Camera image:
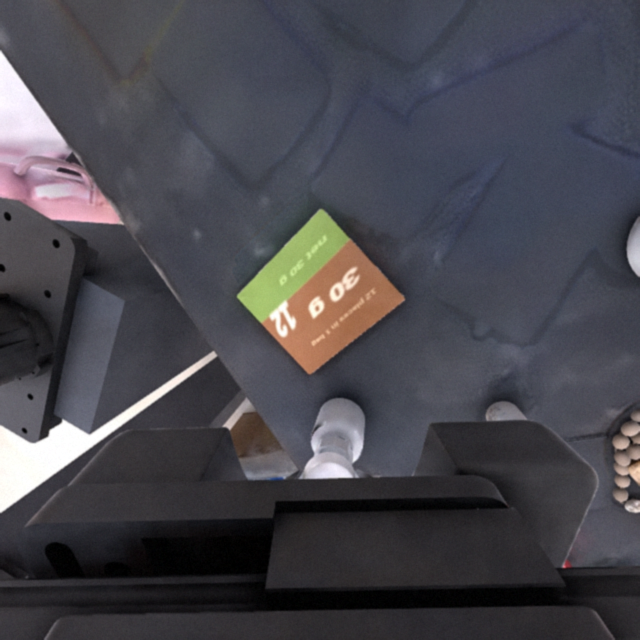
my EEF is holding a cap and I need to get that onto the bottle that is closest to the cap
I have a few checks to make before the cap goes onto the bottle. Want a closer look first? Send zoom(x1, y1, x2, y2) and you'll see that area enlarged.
zoom(270, 410, 370, 510)
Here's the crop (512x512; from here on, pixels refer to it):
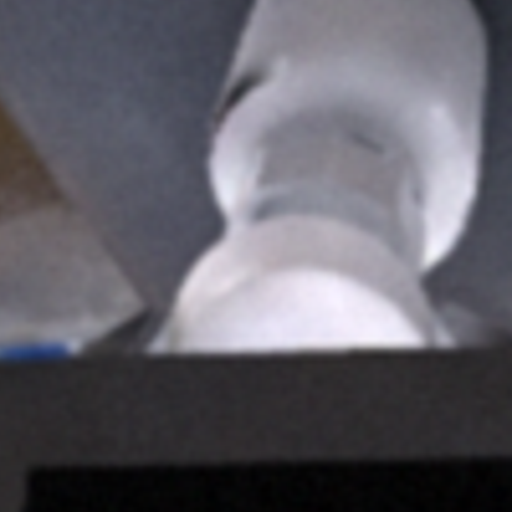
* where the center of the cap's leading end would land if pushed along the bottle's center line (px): (318, 256)
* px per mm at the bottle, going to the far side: 7.5

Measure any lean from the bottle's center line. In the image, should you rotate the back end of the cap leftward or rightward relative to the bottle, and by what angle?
Leftward, 7°

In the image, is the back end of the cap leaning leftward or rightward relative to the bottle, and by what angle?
Rightward, 7°
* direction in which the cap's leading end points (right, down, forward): [0.02, -0.04, 1.00]

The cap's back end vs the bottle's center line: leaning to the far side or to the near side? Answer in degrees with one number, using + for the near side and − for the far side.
14

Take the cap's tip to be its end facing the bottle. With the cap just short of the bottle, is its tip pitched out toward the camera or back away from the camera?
Back away from the camera
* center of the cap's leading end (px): (302, 338)
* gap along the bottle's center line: 12 mm
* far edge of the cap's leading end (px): (281, 467)
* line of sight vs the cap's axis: 31 deg
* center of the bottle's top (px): (321, 260)
